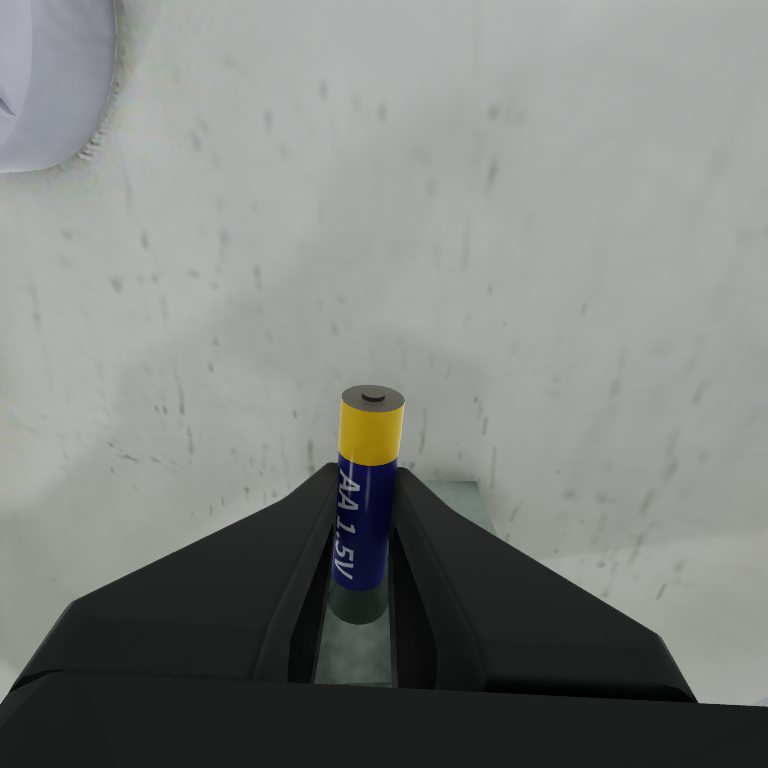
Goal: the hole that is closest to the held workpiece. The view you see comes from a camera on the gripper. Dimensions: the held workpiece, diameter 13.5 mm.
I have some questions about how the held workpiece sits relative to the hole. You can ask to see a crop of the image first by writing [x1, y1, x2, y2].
[170, 350, 490, 670]
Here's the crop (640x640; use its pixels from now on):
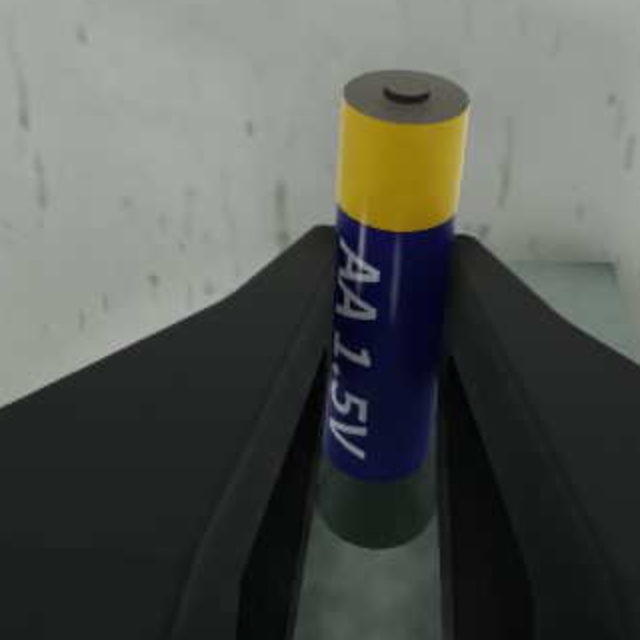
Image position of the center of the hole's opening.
[376, 496]
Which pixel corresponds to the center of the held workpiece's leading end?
[376, 442]
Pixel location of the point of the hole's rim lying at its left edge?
[316, 491]
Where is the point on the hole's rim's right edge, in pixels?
[436, 502]
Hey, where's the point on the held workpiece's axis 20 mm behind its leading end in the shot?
[387, 312]
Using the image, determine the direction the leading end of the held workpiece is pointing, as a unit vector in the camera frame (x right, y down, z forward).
[-0.09, 0.91, 0.40]
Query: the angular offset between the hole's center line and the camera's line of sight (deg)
40
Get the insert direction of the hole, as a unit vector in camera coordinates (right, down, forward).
[-0.09, 0.88, 0.47]
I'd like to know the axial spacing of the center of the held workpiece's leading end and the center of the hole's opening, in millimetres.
4.1
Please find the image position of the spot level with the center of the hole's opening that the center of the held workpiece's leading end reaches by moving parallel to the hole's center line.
[374, 464]
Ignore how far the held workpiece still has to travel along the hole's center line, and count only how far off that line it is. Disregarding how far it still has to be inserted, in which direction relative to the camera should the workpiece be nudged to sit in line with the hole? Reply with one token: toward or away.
toward
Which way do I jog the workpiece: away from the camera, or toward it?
toward
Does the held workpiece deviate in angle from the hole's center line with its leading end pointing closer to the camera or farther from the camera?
Closer
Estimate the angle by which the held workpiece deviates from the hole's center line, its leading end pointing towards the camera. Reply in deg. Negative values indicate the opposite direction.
4
